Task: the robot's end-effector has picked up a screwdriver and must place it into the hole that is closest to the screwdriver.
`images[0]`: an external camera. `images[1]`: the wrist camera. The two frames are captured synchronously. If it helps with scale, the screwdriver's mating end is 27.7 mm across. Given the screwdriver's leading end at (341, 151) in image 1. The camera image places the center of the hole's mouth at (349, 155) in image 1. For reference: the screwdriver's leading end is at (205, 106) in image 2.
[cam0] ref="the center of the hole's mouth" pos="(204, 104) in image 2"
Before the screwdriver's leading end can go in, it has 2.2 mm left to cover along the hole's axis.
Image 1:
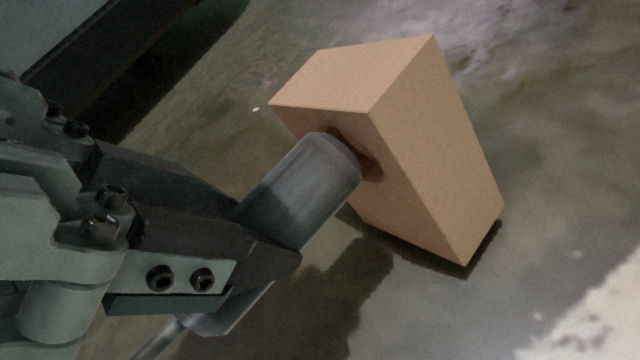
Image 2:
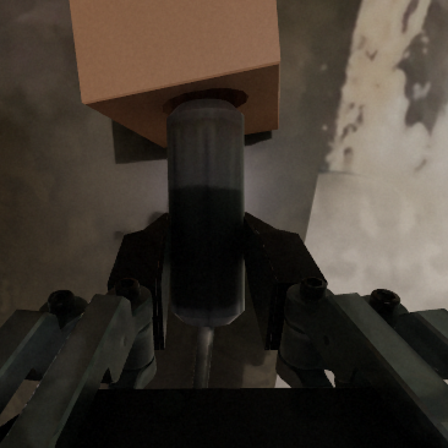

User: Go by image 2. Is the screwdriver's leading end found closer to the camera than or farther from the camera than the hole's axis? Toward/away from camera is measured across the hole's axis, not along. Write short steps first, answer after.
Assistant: Image 2: leading end at (205, 106), hole at (204, 104)
Image 1: leading end at (341, 151), hole at (349, 155)
Let g be the gap along the axis, d the offset away from image 2's camera, and s the offset to the right in image 2
s ≈ 0.2 mm
In image 2 it looks 0.7 mm out along the axis: 0.96 g + 0.28 d = 0.7
In image 1 it looks -3.3 mm across the axis (right is positive): 0.7 d + 0.71 s = -3.3
Solving: g = 2.2 mm, d = -4.9 mm
Answer: closer

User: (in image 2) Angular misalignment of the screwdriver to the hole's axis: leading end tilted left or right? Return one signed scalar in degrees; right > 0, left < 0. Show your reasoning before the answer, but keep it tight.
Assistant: Leading end at (205, 106)
50 mm back along its center line: (204, 247)
If it were straight, that would be at (218, 246)
The difference has a component of 14.1 px left
At about 2.74 px/mm, that's 14.1 / 2.74 = 5.1 mm
Its rear end leans asin(5.1 / 50) = 6° that way, so its leading end points right
Answer: 6
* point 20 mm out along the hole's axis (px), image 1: (317, 194)
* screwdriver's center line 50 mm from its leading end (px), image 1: (245, 252)
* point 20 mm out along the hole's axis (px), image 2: (209, 159)
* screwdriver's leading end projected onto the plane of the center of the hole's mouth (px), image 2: (204, 100)
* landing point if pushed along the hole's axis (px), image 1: (345, 147)

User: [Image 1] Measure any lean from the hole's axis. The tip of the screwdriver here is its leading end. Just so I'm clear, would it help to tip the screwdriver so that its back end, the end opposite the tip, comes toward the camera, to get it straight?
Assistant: Yes

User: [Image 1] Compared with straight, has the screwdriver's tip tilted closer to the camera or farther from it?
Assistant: Closer to the camera.

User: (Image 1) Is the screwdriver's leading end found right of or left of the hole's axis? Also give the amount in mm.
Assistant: left, 3.3 mm
